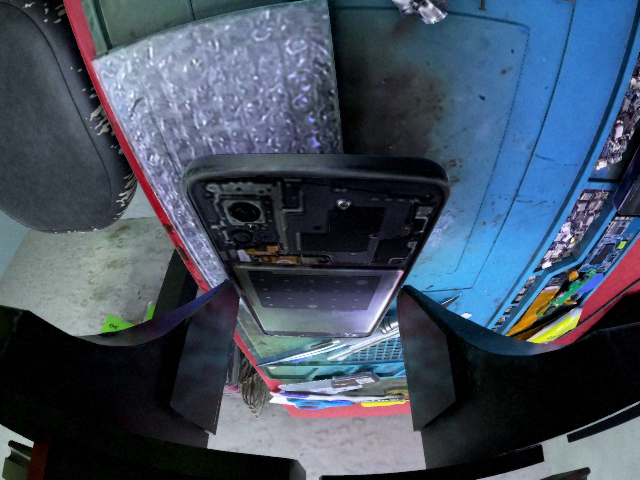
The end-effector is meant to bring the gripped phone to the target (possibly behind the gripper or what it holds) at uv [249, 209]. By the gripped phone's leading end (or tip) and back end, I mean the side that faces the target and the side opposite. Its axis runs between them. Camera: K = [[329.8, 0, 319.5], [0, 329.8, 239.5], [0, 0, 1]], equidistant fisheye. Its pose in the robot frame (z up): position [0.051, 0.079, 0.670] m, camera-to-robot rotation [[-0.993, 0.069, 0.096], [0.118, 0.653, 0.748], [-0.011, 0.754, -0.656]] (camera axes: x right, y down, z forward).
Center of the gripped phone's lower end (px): (316, 280)
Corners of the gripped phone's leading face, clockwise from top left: (178, 153), (454, 157), (371, 328), (263, 325)
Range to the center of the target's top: 15.3 cm
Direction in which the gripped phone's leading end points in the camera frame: [0.02, -0.86, 0.51]

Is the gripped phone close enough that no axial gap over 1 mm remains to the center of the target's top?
No
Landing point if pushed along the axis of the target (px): (317, 241)

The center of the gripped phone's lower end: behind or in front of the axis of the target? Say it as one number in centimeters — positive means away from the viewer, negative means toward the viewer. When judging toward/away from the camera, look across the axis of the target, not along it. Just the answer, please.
1.69

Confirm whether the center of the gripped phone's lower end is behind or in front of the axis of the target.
Behind

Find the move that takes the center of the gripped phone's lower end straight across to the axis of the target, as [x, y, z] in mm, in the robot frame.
[28.2, -25.4, 0.0]

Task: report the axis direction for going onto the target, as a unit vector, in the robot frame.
[0.00, 0.00, -1.00]

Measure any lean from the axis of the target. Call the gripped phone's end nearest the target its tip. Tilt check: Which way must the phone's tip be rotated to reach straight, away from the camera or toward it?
The tip must be rotated 10° away from the camera.

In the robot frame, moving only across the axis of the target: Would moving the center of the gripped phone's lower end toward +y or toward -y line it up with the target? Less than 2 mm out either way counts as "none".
-y

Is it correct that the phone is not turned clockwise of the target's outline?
No

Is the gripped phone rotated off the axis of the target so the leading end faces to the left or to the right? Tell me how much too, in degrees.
Left, 1°

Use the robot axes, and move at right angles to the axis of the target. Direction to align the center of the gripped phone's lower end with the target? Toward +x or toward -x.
+x

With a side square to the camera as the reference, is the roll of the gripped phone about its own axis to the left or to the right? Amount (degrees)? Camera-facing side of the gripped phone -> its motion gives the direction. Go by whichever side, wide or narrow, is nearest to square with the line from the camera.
Left, 1°
